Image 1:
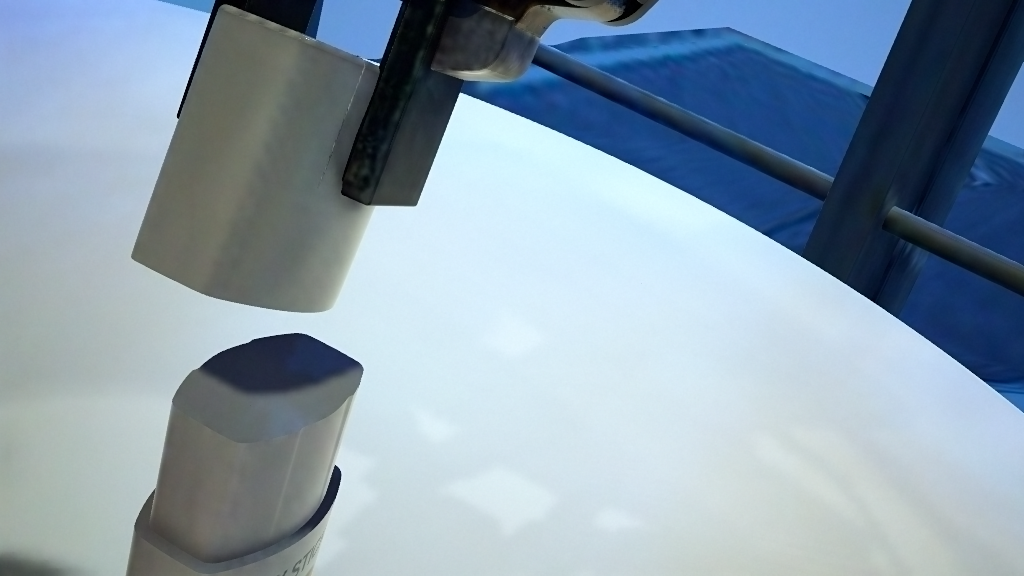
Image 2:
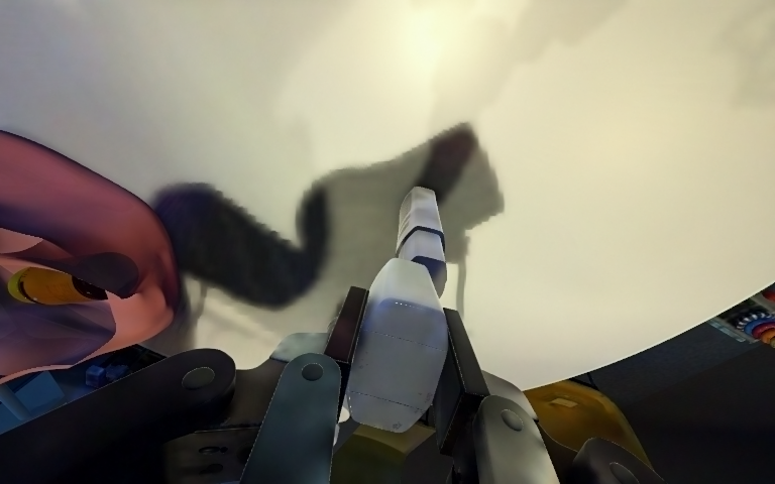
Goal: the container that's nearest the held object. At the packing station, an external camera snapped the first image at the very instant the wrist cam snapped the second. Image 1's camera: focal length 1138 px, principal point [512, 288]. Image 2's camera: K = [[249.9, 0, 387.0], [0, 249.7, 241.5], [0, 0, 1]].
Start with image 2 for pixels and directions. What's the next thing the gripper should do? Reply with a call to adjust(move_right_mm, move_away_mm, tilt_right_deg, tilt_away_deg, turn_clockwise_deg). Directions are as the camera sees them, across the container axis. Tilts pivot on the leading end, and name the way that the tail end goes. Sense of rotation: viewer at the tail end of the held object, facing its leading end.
adjust(11.3, 3.0, -2, 19, 0)
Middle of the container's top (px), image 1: [275, 382]
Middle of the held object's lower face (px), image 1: [241, 280]
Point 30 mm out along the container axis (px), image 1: [311, 239]
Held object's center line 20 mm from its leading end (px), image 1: [281, 178]
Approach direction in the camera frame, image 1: [-0.29, 0.86, 0.42]
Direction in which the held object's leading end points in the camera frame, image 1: [-0.38, 0.92, 0.10]
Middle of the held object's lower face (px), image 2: [397, 304]
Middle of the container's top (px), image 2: [419, 288]
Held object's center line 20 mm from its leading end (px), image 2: [396, 327]
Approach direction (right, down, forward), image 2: [0.09, -0.52, 0.85]
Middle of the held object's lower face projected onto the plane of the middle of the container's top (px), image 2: [398, 283]
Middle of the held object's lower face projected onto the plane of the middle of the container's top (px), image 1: [224, 354]
